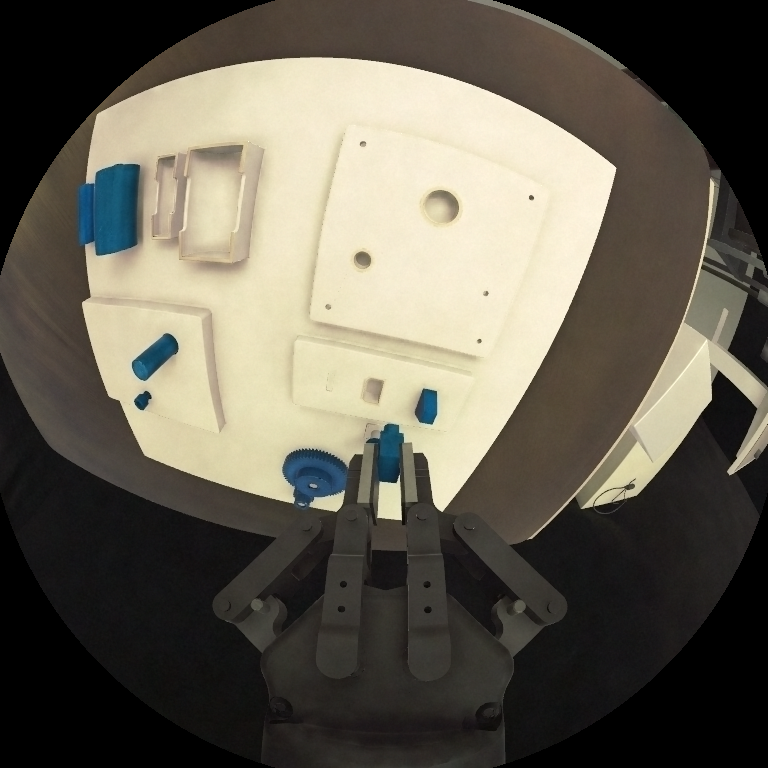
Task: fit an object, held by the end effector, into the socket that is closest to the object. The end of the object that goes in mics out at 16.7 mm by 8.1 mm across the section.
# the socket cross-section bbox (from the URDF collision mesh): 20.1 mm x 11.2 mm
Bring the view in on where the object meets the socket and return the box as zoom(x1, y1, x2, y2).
zoom(320, 340, 460, 480)
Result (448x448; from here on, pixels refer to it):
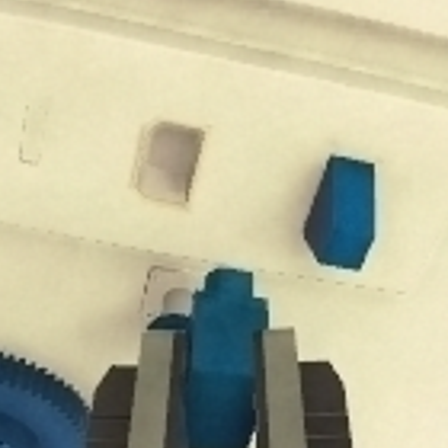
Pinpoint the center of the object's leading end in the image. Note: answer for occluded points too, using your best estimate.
(222, 302)
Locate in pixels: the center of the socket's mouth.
(168, 165)
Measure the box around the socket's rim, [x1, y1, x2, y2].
[135, 123, 204, 206]
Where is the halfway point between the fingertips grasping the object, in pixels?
(221, 398)
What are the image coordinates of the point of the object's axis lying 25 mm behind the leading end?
(220, 412)
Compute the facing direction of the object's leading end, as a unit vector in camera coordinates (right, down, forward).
[0.03, -0.55, 0.84]
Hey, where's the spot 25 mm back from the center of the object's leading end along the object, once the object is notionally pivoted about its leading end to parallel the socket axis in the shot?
(222, 414)
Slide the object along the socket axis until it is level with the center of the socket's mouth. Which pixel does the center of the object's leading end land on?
(221, 185)
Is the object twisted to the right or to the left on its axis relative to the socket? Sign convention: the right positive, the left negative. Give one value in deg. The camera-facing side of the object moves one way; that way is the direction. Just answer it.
-3.3
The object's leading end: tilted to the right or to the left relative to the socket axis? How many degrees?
Right, 0.9 deg
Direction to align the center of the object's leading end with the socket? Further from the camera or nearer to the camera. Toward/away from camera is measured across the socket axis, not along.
Nearer
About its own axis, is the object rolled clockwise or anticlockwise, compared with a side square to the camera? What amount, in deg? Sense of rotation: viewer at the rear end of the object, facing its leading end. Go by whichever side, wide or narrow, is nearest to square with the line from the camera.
Clockwise, 9.2 deg
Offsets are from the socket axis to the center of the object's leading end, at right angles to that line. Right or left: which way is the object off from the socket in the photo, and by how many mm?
Right, 11.1 mm
